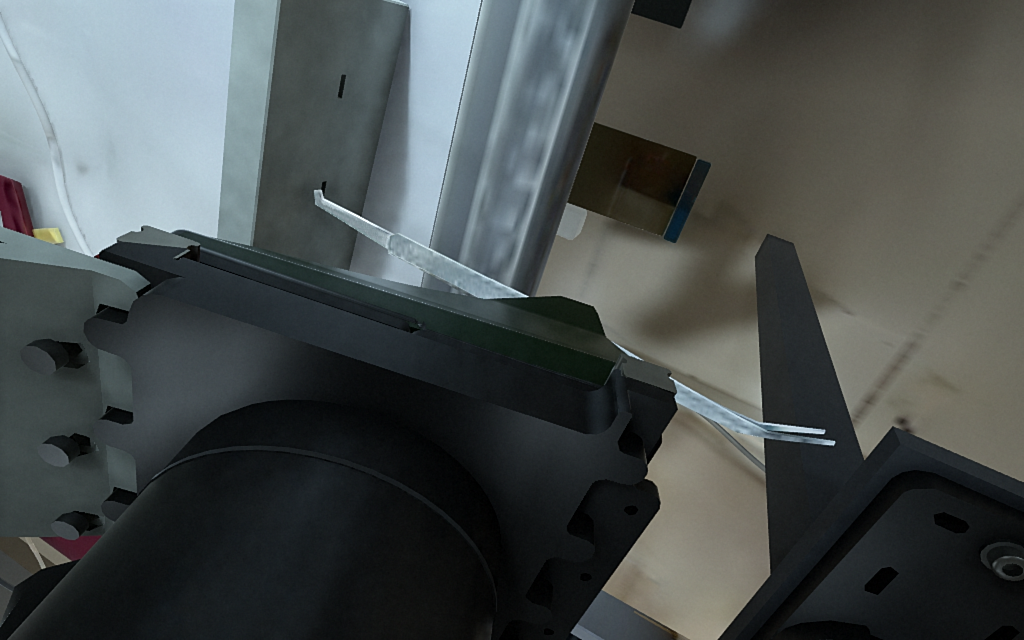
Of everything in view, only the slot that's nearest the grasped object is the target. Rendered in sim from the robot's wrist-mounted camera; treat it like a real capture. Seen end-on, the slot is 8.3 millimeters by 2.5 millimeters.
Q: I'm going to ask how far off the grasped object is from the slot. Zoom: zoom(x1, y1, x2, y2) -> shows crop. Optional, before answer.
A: zoom(250, 160, 360, 270)
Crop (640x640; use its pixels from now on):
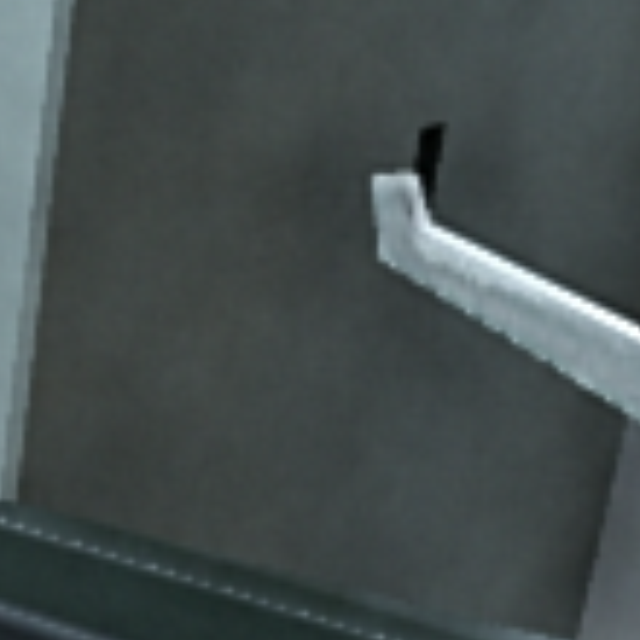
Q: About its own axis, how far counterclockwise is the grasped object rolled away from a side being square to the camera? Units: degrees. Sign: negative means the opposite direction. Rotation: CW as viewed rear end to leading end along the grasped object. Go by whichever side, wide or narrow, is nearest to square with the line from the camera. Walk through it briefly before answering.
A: Across its leading end, its midline runs from (366, 247) to (379, 164)
Square to the camera, that would run from (352, 246) to (392, 166)
So it's rolled about 28° counterclockwise
Answer: +28
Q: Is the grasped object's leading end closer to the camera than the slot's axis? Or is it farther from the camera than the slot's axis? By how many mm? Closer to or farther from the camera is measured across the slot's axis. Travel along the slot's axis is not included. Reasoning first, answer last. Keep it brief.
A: Leading end at (372, 206), slot at (423, 181)
Gap along the axis ≈ 2.3 mm
Pushed straight in, it lands at (345, 190)
Its miss has a component of 64.2 px closer to the camera
Scale that way ≈ 9.28 px/mm
Offset = 64.2 / 9.28 = 6.9 mm
Answer: closer, 6.9 mm
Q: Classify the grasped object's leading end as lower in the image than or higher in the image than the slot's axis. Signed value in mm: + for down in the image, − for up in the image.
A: +3.1
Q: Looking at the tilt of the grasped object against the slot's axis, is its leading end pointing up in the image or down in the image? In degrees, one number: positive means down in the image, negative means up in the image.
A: +2
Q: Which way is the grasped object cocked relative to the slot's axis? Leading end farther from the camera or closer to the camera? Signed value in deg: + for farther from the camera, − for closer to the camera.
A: -1
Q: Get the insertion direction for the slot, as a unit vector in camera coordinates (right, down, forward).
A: [-0.85, -0.49, 0.18]
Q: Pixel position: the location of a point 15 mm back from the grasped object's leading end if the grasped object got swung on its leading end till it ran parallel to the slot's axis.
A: (556, 310)
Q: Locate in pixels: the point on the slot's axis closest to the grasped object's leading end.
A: (450, 196)
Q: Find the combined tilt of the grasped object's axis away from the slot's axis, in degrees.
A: 2°
